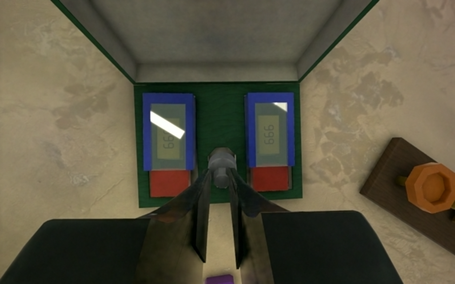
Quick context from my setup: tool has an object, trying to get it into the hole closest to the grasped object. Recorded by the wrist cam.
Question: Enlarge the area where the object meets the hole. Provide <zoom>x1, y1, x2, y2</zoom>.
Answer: <zoom>180, 120, 280, 220</zoom>
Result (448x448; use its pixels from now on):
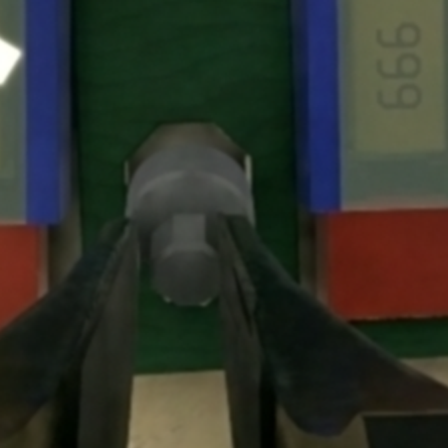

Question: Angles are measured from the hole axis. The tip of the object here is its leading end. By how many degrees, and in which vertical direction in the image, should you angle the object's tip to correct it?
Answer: 24° down

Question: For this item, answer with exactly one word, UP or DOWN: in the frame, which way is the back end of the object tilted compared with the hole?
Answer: DOWN

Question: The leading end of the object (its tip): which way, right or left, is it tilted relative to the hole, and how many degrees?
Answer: Right, 3°

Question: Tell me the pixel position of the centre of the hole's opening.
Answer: [188, 186]

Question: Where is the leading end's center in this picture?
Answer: [190, 195]

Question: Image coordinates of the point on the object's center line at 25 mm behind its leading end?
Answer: [189, 267]

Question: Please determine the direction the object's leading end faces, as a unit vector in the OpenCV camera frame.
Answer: [-0.02, -0.42, 0.91]

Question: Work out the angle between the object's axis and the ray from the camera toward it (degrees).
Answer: 32 degrees

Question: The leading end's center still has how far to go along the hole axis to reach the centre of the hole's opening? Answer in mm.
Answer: Unclear when looking along the axis: probably 4 to 23 mm. A look from the side would help.

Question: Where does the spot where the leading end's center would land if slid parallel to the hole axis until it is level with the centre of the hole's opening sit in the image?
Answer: [187, 186]

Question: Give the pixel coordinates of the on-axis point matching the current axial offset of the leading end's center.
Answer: [191, 194]
